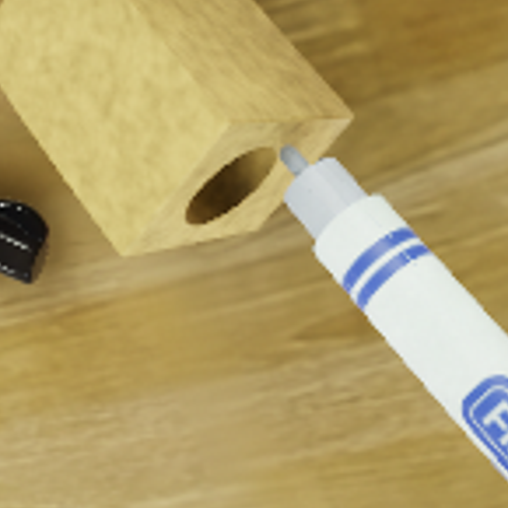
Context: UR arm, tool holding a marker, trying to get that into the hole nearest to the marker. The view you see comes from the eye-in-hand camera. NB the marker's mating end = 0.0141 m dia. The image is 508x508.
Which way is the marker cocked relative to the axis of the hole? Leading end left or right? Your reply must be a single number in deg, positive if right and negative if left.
1
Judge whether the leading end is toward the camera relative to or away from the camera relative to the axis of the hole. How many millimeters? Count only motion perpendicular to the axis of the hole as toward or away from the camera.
toward, 1.0 mm
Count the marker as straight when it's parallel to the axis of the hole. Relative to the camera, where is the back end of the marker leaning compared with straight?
Toward the camera
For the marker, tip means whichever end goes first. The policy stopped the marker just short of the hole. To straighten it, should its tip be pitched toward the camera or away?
Its tip should be pitched toward the camera.
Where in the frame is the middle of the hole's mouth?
(231, 186)
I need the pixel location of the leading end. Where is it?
(282, 147)
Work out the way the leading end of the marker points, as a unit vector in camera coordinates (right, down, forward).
[-0.65, -0.68, 0.33]
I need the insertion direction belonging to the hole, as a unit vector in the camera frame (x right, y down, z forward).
[-0.66, -0.71, 0.25]
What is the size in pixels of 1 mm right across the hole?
6.0
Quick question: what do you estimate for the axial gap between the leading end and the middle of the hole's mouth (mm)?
0.9 mm
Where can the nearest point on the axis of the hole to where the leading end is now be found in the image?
(234, 190)
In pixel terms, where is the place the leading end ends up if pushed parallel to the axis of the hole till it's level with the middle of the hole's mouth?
(279, 143)
